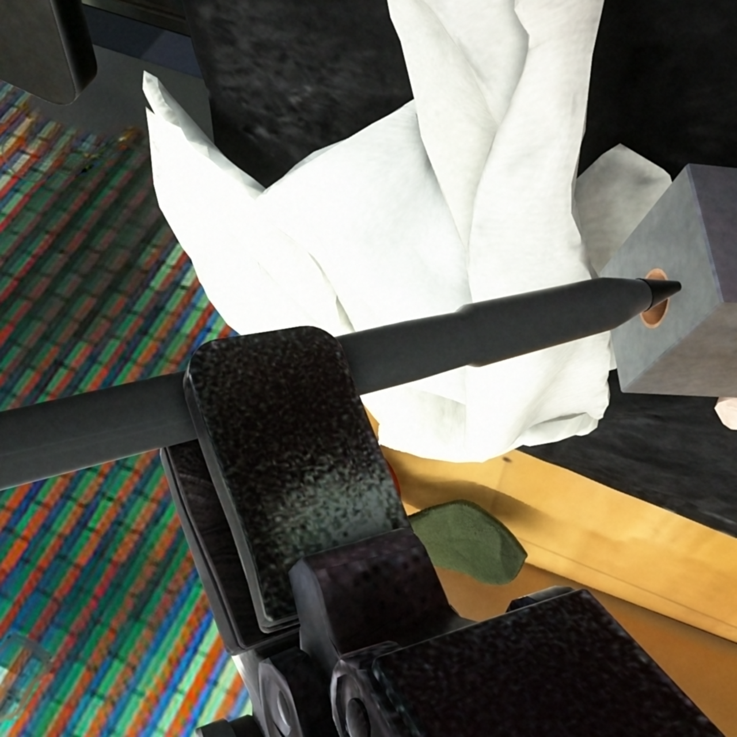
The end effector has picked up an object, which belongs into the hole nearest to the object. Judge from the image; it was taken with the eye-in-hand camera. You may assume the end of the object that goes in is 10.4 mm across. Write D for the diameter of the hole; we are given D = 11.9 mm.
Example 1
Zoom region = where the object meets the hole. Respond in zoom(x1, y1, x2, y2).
zoom(427, 170, 737, 480)
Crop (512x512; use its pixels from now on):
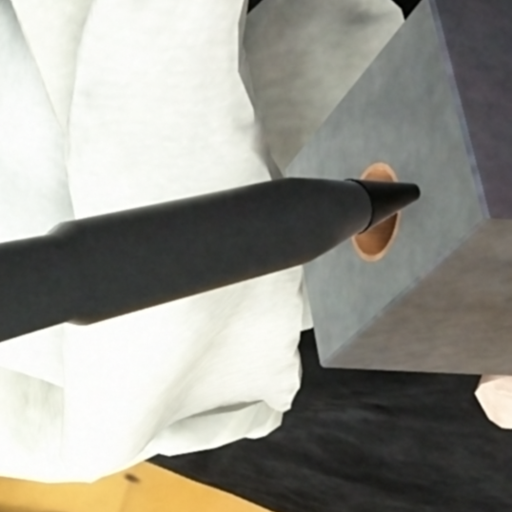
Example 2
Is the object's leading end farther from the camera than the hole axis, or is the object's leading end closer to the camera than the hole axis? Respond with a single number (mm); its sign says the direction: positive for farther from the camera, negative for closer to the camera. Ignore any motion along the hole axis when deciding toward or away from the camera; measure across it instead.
-23.3
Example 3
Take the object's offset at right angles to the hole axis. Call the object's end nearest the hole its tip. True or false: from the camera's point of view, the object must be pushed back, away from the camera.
True
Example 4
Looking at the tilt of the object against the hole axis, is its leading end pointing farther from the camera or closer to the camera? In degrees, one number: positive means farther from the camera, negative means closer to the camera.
18.3
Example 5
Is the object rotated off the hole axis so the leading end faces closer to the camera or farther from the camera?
Farther
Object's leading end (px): (413, 192)
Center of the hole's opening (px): (374, 212)
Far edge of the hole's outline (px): (352, 210)
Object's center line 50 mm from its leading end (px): (65, 276)
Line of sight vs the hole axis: 61.1 degrees
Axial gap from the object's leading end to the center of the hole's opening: 8.2 mm
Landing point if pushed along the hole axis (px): (476, 196)
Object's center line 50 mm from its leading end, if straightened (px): (3, 162)
